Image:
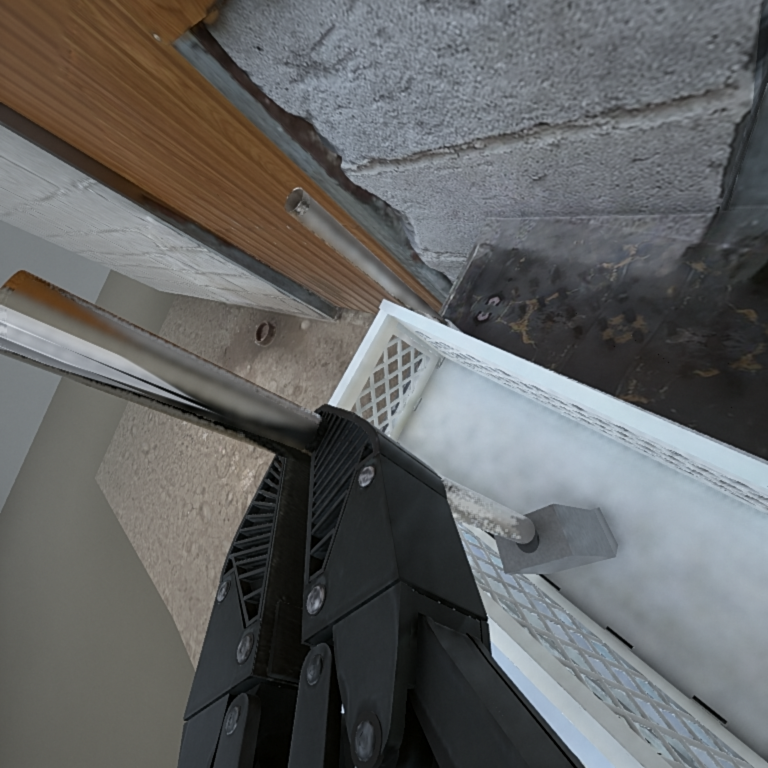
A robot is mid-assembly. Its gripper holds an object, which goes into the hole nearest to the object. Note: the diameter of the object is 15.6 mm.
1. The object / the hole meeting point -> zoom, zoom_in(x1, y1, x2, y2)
zoom_in(440, 440, 590, 590)
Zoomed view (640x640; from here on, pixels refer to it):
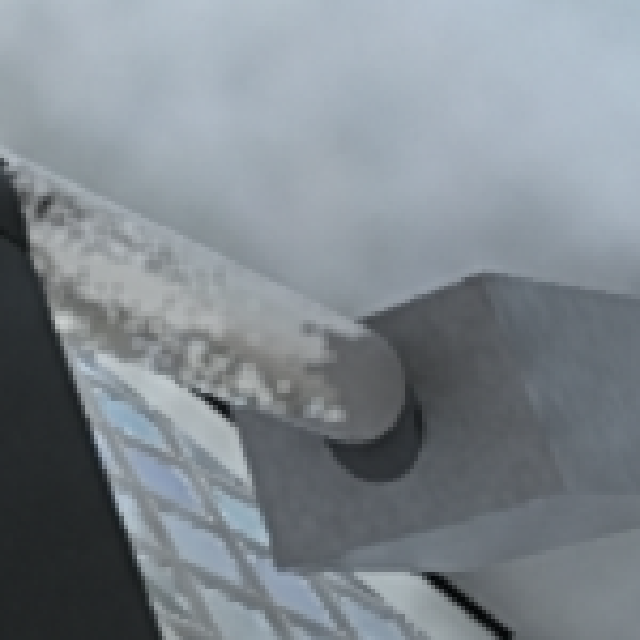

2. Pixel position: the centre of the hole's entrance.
[370, 419]

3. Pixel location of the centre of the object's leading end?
[348, 381]

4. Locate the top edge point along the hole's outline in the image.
[366, 356]

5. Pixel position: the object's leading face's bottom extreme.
[349, 442]

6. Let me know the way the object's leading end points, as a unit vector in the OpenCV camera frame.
[0.65, 0.43, 0.63]

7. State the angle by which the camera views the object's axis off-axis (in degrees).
23

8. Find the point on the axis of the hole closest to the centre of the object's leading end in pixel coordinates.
[325, 415]

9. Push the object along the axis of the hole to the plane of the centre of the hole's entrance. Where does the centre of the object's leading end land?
[393, 386]

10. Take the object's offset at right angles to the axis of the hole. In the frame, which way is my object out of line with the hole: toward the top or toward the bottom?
top

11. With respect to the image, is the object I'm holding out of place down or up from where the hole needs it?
up

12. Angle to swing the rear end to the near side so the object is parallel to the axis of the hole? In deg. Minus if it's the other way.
-12

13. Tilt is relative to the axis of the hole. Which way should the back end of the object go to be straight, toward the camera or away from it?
Away from the camera, by 12°.

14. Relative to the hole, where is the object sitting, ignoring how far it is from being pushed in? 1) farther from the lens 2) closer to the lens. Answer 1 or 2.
2

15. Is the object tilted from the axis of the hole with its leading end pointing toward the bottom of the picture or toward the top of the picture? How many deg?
7° down
